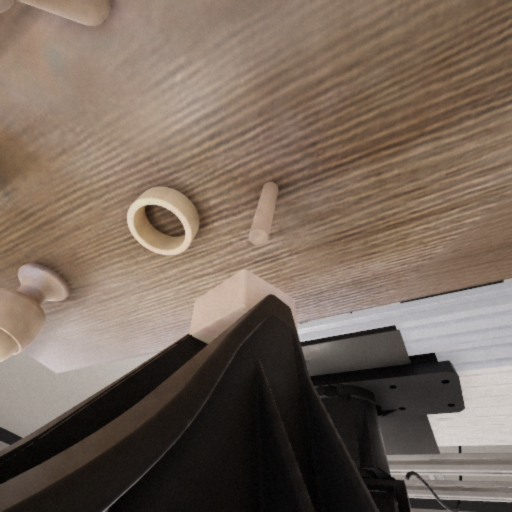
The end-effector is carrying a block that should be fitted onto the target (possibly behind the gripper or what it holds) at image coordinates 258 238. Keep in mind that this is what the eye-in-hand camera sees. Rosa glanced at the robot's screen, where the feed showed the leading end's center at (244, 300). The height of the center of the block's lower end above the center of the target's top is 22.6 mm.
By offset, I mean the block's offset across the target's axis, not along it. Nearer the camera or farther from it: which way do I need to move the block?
Nearer the camera.
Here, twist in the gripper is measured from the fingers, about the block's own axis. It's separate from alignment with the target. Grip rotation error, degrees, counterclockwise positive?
+7°
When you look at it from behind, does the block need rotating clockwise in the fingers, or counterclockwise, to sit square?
clockwise
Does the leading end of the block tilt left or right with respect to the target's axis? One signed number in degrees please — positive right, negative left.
-9
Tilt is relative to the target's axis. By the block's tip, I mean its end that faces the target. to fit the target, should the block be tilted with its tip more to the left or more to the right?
right
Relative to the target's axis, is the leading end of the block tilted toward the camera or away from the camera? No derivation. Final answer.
toward
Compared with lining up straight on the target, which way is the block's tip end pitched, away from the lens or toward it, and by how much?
Toward the lens, 8°
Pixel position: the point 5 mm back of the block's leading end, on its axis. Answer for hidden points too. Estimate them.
(244, 311)
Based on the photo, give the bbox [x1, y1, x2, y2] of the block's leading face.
[193, 267, 296, 325]
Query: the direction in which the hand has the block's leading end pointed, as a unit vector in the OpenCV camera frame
[0.01, -0.74, 0.67]
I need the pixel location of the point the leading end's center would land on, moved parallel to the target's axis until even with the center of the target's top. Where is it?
(253, 264)
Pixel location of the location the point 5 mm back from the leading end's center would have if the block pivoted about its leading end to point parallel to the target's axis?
(242, 309)
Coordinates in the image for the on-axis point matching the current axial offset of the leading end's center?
(249, 272)
